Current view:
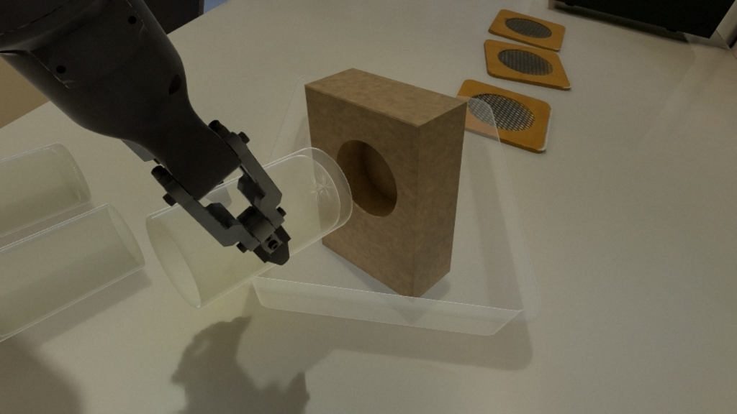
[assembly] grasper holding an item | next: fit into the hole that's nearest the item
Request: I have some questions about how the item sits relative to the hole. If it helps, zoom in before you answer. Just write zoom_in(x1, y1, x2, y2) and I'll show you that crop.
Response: zoom_in(110, 0, 420, 310)
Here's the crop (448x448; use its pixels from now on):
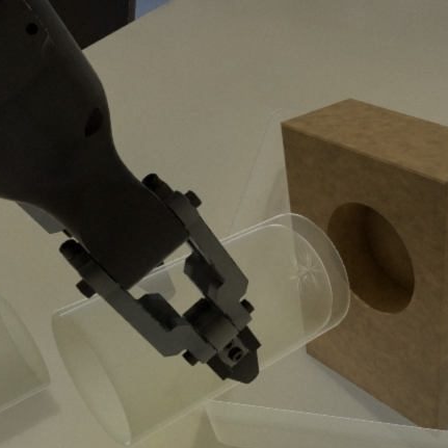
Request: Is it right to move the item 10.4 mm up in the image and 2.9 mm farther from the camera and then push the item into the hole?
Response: No. That move goes the wrong way. Move the item 10.4 mm down in the image and 2.9 mm farther from the camera. Then slide it straight in.
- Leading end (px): (311, 269)
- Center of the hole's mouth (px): (368, 260)
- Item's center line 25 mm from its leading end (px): (272, 288)
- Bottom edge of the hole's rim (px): (397, 313)
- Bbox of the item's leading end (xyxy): [274, 213, 351, 321]
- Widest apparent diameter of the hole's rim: 122 px
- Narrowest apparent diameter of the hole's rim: 73 px
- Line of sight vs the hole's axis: 53°
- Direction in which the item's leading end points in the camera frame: [0.70, -0.41, 0.58]
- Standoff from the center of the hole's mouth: 36.5 mm
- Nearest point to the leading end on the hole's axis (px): (318, 288)
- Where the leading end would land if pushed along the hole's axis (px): (362, 241)
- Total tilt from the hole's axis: 1°
